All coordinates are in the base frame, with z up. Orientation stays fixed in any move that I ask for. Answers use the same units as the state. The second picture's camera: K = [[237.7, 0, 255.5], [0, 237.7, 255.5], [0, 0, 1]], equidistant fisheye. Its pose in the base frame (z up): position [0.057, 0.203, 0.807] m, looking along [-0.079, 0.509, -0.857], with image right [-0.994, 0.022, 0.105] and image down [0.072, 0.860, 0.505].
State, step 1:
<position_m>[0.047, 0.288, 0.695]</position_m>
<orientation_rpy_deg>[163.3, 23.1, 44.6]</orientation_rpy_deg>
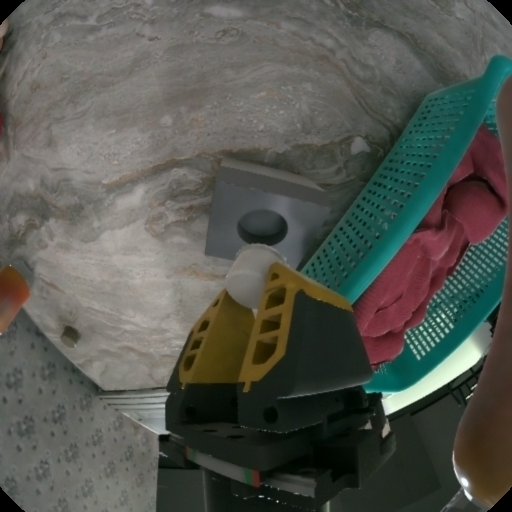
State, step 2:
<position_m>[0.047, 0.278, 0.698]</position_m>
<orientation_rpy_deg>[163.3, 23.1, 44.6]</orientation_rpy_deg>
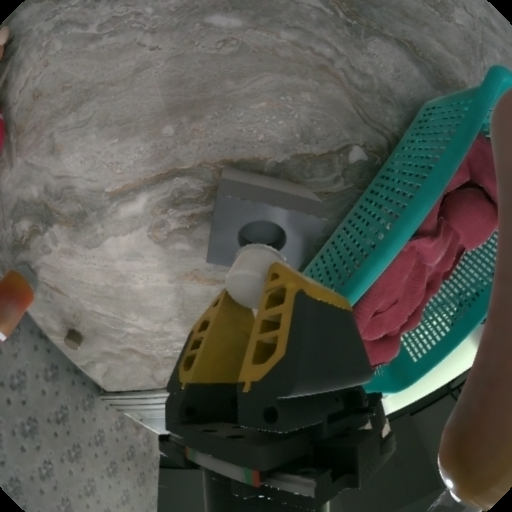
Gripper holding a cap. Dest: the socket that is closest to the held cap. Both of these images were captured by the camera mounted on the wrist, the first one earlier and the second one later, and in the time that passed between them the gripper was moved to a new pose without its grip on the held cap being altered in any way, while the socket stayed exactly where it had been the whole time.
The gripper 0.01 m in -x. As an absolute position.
[0.037, 0.278, 0.698]
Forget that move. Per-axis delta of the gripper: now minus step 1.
[0.000, -0.010, 0.003]
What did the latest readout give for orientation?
[163.3, 23.1, 44.6]
